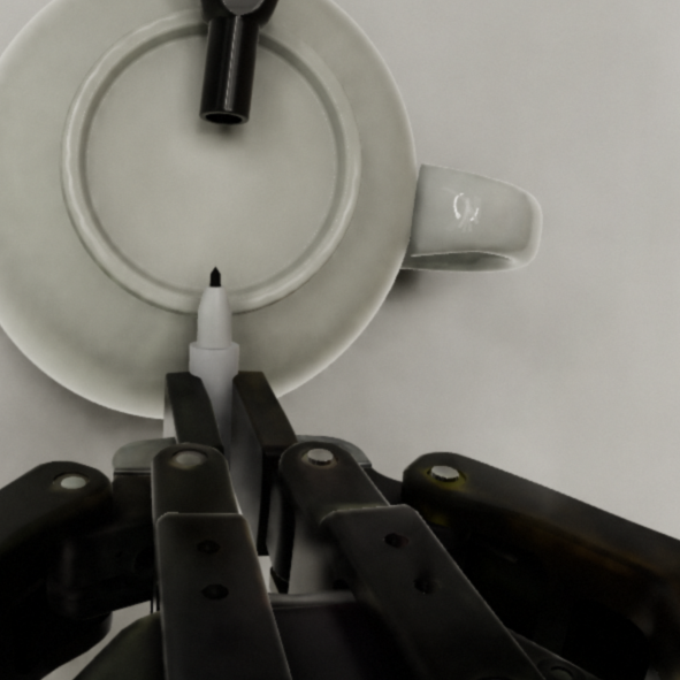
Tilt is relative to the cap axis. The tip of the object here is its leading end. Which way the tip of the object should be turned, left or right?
It should be turned to the right.

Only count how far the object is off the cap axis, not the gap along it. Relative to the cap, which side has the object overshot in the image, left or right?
Right

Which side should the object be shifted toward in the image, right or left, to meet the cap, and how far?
Left, 1.8 mm

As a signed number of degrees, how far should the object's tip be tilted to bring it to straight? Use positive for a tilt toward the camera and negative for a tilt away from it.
-12°

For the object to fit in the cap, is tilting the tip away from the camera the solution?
Yes

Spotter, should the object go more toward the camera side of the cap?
No
